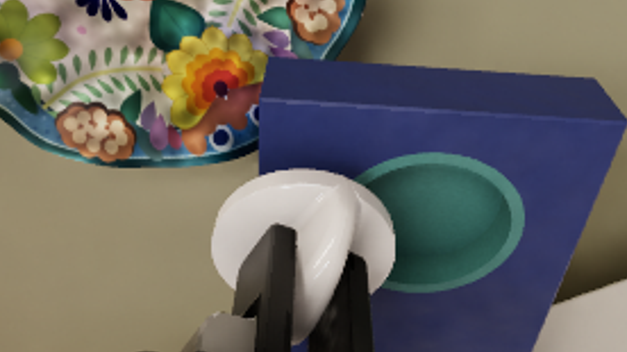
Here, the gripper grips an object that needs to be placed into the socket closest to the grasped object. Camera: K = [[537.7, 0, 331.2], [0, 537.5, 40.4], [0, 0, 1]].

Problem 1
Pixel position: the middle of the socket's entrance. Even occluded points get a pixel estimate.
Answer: x=425, y=228
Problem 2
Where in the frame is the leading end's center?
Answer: x=304, y=238
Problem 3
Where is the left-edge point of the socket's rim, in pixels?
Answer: x=340, y=232
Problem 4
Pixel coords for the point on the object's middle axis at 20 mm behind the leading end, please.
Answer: x=300, y=301
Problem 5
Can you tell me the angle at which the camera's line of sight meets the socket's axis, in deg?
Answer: 48°
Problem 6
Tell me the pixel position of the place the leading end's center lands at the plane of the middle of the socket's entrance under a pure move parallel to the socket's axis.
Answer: x=306, y=210
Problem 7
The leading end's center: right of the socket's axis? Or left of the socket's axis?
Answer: Left
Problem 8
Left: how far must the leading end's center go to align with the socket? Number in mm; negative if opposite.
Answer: -36
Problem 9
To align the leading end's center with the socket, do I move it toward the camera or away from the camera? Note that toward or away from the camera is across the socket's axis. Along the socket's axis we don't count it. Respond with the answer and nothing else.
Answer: Away
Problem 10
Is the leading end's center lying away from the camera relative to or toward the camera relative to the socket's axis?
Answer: Toward
